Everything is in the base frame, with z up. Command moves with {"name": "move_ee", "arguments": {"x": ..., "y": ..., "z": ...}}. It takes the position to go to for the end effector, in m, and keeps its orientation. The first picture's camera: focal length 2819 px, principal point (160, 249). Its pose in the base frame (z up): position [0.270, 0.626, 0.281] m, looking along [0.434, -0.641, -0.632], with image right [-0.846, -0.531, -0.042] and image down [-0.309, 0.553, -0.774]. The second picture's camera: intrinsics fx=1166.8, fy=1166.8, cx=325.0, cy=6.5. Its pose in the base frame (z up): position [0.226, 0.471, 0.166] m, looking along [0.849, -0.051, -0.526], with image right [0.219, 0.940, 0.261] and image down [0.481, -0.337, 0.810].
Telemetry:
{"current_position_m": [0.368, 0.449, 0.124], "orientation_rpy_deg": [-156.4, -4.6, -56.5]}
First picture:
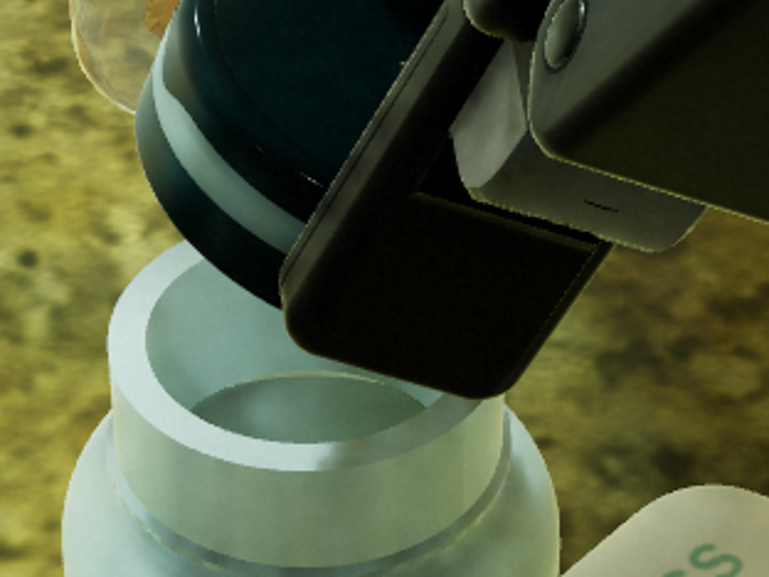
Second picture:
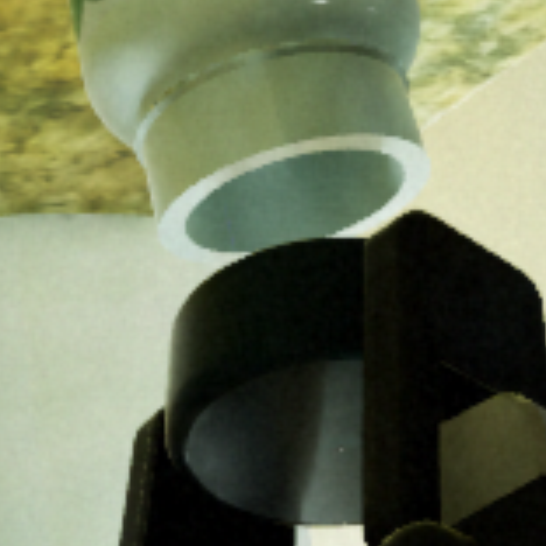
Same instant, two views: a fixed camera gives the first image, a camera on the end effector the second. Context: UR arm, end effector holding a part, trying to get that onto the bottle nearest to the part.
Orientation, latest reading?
[-156.4, -4.6, -56.5]
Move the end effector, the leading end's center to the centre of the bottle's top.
{"name": "move_ee", "arguments": {"x": 0.373, "y": 0.448, "z": 0.103}}
